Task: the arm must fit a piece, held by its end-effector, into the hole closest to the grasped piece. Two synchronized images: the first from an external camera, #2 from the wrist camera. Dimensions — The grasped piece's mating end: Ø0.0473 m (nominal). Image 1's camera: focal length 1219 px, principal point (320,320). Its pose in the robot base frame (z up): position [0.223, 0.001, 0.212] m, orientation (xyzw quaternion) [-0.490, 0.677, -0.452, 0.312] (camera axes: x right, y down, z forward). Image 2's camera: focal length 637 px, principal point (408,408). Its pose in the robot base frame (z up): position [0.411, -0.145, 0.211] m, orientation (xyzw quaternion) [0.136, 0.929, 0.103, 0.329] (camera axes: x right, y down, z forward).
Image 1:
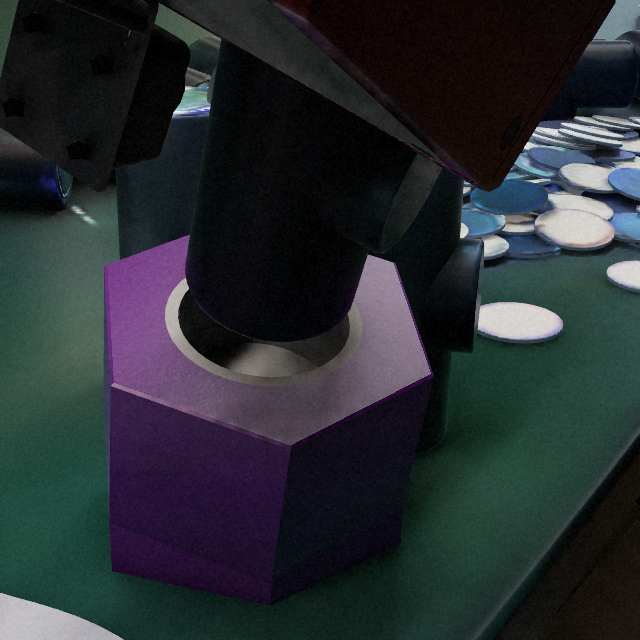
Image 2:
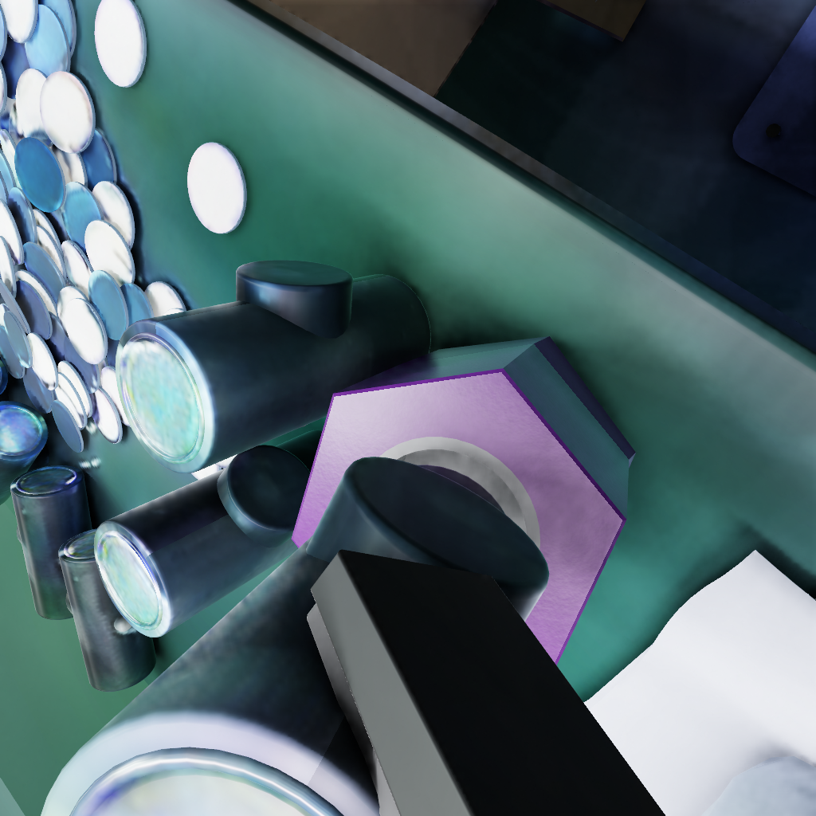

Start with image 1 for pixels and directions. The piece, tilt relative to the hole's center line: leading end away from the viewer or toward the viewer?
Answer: away

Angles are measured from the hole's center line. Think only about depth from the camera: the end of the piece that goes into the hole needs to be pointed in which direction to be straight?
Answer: Toward the camera

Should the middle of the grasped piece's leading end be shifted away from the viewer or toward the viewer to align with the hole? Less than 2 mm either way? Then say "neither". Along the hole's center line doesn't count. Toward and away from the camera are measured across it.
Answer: neither

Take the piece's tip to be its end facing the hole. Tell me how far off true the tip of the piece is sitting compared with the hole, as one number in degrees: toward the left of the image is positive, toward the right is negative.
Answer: 5°

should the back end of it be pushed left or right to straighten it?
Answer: left
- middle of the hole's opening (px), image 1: (264,318)
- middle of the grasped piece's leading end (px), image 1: (269,281)
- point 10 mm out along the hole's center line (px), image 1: (267,290)
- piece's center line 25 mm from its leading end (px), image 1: (285,215)
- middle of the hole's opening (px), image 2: (441,530)
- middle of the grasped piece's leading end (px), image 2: (427,549)
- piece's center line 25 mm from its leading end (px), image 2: (407,587)
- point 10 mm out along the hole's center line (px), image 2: (431,545)
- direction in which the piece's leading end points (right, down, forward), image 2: [0.22, -0.14, 0.97]
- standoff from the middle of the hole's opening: 13.4 mm
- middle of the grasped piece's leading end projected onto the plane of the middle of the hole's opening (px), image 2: (441,530)
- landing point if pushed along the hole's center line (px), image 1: (265,318)
